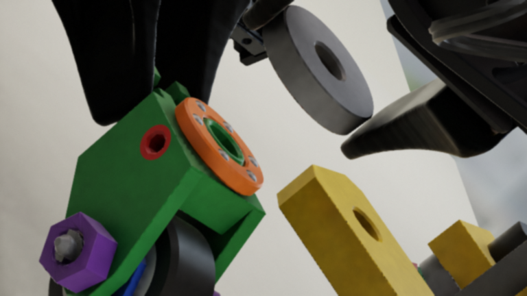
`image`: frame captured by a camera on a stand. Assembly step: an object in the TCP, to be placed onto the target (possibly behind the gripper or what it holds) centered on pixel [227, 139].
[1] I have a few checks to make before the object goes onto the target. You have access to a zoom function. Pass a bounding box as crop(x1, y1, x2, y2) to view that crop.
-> crop(150, 0, 410, 260)
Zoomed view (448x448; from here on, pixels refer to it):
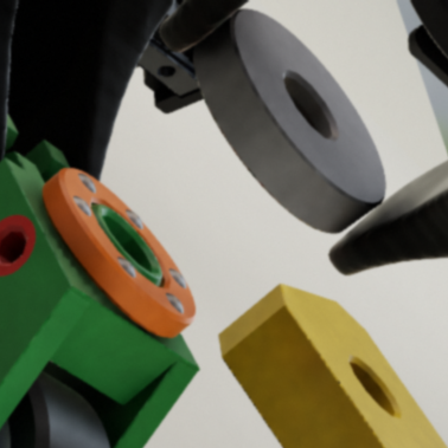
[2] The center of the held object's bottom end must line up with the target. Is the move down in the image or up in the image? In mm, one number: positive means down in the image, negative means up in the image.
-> -2
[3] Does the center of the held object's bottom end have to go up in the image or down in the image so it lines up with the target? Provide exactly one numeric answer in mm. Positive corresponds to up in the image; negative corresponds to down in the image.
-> 2
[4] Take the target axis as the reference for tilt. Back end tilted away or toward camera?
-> toward
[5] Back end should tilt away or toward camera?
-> away
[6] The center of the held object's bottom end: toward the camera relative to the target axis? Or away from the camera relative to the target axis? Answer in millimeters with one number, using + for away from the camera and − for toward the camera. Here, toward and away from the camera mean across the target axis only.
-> -1
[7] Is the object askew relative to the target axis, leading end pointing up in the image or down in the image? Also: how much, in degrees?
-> Up, 4°
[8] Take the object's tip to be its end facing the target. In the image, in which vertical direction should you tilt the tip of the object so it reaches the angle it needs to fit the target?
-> Down
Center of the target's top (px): (134, 240)
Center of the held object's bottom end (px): (270, 135)
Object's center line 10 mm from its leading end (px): (309, 106)
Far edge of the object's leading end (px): (298, 112)
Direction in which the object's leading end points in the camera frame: [-0.75, 0.55, 0.35]
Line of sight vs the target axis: 76°
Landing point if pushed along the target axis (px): (138, 247)
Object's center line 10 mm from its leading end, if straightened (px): (308, 103)
